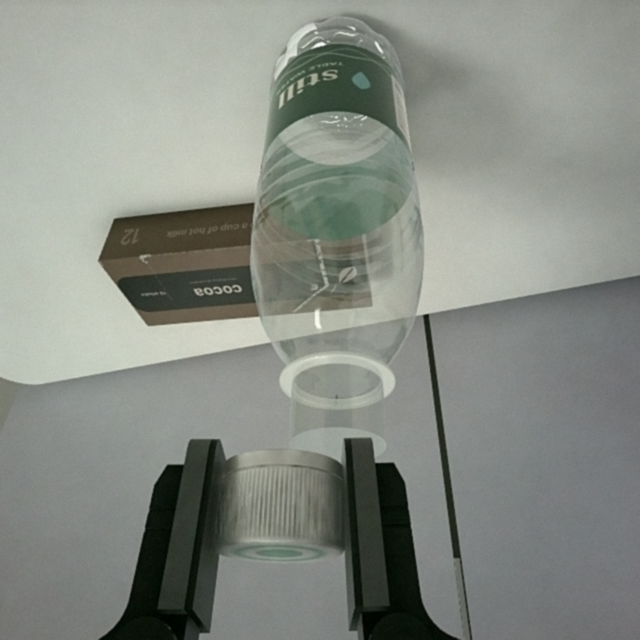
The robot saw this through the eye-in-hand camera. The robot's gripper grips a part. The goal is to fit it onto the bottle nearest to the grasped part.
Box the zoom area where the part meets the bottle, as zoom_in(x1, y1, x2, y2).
zoom_in(90, 260, 470, 640)
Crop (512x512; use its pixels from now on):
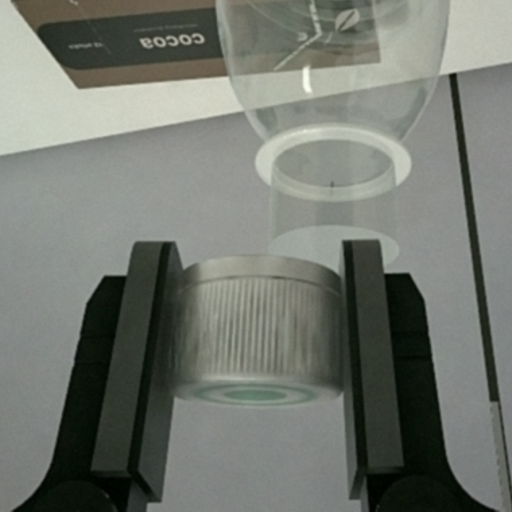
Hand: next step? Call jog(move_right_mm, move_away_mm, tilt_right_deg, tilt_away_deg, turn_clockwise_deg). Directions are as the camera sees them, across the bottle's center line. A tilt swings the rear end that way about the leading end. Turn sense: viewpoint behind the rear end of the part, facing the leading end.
jog(13.5, 1.1, 0, -2, 0)
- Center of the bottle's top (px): (333, 252)
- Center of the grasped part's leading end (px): (261, 281)
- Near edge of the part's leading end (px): (257, 253)
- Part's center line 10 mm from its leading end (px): (258, 337)
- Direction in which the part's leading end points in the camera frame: [0.01, -0.83, 0.55]
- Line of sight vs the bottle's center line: 69°
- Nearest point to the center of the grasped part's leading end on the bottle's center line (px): (333, 284)
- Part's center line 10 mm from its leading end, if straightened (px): (258, 336)
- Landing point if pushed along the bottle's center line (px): (262, 248)
